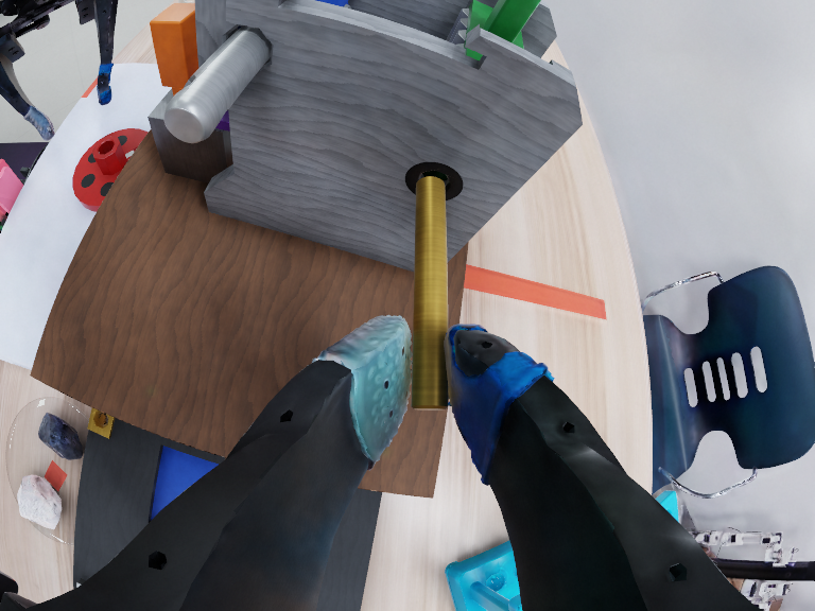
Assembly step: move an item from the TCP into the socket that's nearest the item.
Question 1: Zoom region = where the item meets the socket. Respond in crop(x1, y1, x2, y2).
crop(290, 80, 510, 300)
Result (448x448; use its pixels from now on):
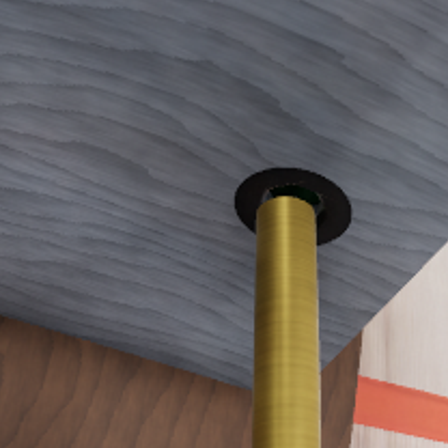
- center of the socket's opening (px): (293, 208)
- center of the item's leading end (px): (285, 212)
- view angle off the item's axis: 51°
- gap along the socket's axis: 8.4 mm
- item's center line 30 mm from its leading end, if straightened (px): (244, 404)
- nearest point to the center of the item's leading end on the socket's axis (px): (284, 250)
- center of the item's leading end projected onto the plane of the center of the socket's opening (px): (294, 170)
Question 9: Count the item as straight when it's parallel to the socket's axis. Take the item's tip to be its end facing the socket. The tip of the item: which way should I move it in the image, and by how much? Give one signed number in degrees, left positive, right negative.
-10°
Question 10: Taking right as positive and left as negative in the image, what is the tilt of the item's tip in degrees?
-10°
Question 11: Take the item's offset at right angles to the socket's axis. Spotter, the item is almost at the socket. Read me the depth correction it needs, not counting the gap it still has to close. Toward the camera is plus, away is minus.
-8.3 mm
